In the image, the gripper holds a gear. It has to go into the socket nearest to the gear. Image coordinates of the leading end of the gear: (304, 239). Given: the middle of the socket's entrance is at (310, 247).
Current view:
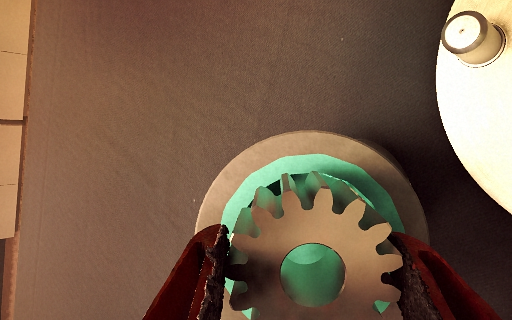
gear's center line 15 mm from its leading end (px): (308, 258)
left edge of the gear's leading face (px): (234, 238)
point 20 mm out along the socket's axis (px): (317, 264)
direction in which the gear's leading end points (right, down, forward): [0.05, -0.11, 0.99]
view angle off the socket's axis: 13°
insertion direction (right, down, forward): [0.06, 0.02, 1.00]
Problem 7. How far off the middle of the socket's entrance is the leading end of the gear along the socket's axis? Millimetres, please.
Can't tell exactly from nearly end-on: probably 0 to 13 mm. A look from the side would settle it.
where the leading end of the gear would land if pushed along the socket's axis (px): (302, 235)
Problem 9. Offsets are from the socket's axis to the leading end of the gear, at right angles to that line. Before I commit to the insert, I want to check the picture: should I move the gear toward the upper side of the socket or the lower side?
Move it toward the lower side in the picture.
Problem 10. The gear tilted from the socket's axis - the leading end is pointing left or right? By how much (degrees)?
0°
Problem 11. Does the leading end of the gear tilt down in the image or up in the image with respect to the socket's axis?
up
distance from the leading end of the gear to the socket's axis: 4.5 mm
